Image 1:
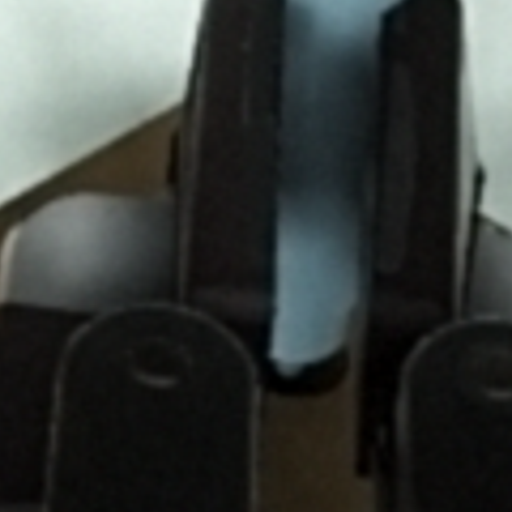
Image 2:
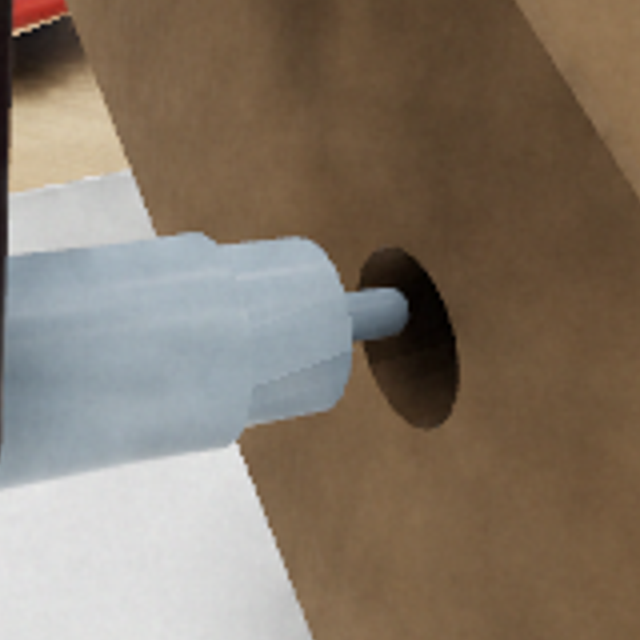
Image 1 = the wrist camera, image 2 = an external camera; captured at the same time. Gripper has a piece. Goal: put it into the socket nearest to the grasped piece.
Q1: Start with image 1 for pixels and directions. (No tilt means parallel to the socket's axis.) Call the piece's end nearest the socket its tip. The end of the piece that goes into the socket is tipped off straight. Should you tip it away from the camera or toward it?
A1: toward
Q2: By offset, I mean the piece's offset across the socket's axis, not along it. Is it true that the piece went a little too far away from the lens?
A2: No
